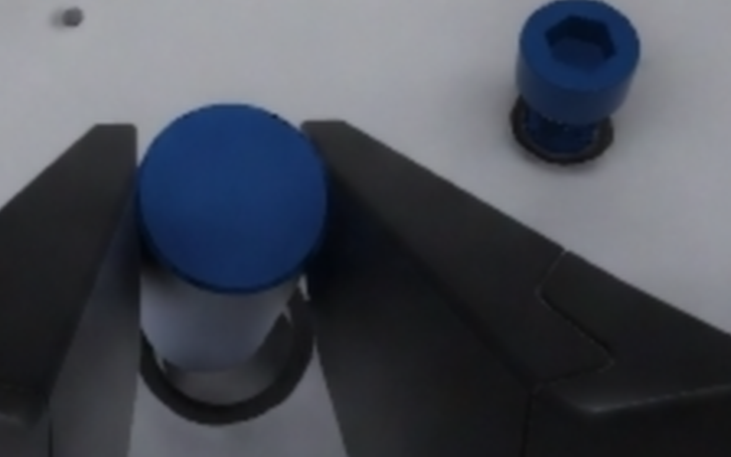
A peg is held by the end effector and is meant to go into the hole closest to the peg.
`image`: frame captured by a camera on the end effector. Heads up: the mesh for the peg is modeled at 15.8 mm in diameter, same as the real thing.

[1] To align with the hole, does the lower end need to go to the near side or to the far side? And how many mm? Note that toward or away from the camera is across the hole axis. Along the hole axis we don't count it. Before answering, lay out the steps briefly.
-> Lower end at [204, 305], hole at [222, 332]
Gap along the axis ≈ 2.7 mm
Pushed straight in, it lands at [207, 313]
Its miss has a component of 23.1 px to the far side
Scale that way ≈ 8.02 px/mm
Offset = 23.1 / 8.02 = 2.9 mm
Answer: 2.9 mm to the near side
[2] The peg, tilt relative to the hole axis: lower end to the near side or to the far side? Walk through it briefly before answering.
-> Lower end at [204, 305]
30 mm back along its center line: [219, 248]
If it were straight, that would be at [162, 195]
The difference has a component of 65.7 px to the near side
At about 9.43 px/mm, that's 65.7 / 9.43 = 7.0 mm
Its tail end leans asin(7.0 / 30) = 13° that way, so its lower end points to the far side
Answer: far side
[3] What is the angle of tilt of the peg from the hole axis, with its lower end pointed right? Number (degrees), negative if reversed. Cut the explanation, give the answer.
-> -6
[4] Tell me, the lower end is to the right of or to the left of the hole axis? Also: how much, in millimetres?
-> 0.8 mm left
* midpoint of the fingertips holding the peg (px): [207, 174]
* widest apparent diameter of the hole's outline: 141 px
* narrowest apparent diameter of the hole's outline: 137 px
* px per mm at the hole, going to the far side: 8.1
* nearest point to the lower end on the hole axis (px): [219, 324]
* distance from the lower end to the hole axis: 3.0 mm
